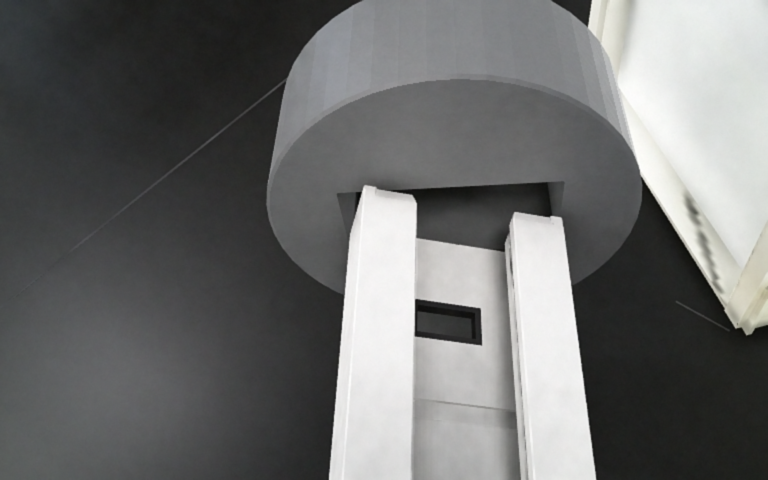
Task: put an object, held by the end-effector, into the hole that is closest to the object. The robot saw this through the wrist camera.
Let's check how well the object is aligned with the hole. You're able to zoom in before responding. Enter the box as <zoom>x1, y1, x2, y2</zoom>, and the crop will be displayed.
<zoom>260, 100, 640, 480</zoom>
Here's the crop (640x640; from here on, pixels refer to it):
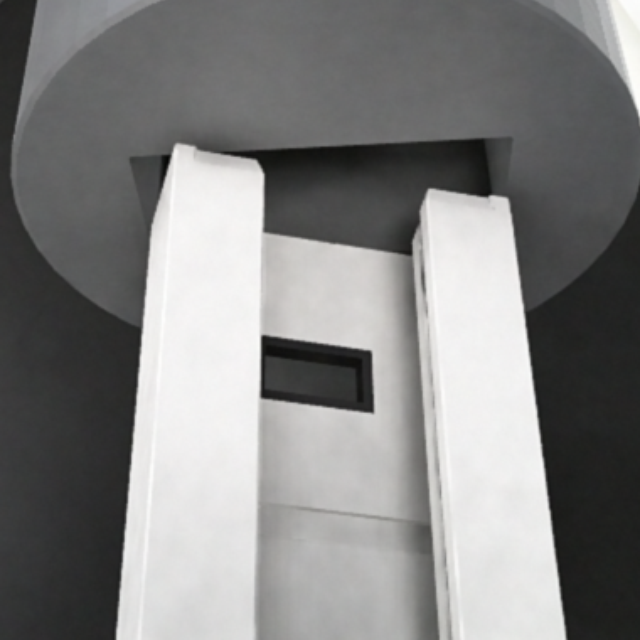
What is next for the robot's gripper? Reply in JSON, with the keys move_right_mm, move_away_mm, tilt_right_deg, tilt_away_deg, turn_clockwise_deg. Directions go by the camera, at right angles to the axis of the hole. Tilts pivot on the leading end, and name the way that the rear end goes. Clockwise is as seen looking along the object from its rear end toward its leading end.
{"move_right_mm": -0.6, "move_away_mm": -0.1, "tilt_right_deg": 1, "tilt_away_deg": -2, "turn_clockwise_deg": -18}
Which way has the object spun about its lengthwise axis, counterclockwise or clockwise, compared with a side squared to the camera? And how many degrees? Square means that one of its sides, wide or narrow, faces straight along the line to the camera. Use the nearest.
Clockwise, 17°
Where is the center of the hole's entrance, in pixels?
[321, 203]
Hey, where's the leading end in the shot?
[325, 211]
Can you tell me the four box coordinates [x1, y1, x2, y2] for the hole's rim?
[128, 136, 513, 261]
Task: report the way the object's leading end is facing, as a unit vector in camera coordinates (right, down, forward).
[0.04, -0.81, 0.58]
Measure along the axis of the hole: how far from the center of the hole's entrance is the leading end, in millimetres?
1.4 mm
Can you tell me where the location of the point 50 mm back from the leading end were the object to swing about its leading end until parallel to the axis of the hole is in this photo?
[337, 537]
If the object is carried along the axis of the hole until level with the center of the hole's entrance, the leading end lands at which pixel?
[325, 203]
